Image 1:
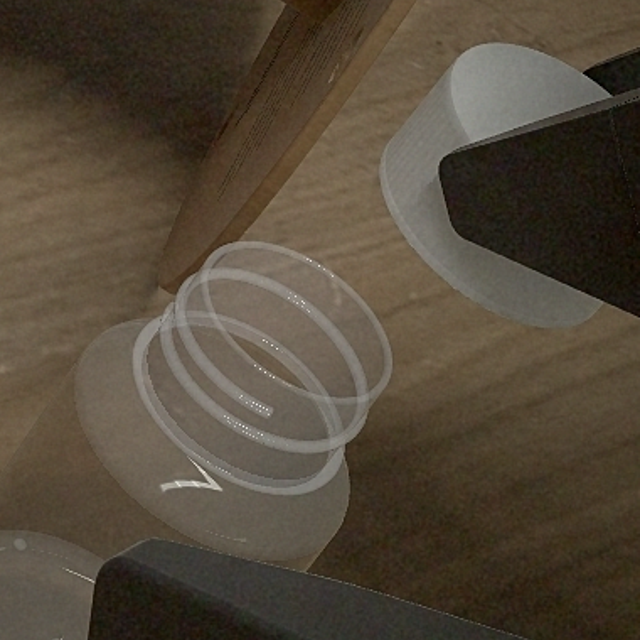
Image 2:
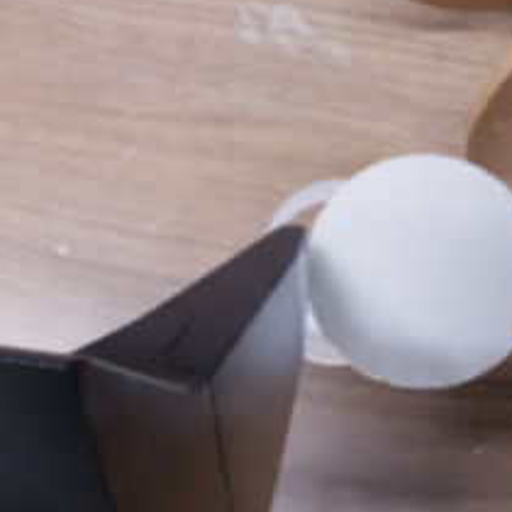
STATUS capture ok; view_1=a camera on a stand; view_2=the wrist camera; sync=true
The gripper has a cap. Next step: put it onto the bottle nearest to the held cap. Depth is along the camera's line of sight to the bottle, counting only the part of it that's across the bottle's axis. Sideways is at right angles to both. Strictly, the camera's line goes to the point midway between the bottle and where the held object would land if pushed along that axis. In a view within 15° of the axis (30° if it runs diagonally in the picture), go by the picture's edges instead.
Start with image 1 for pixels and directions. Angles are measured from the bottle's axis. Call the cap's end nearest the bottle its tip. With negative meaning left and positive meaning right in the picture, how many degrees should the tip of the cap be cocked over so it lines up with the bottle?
2°
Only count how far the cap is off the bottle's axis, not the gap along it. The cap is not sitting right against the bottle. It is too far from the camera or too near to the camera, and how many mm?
Too far from the camera, by 10.4 mm.
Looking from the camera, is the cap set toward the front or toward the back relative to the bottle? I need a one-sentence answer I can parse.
It is set toward the back.
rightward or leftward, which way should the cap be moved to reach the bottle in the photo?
leftward
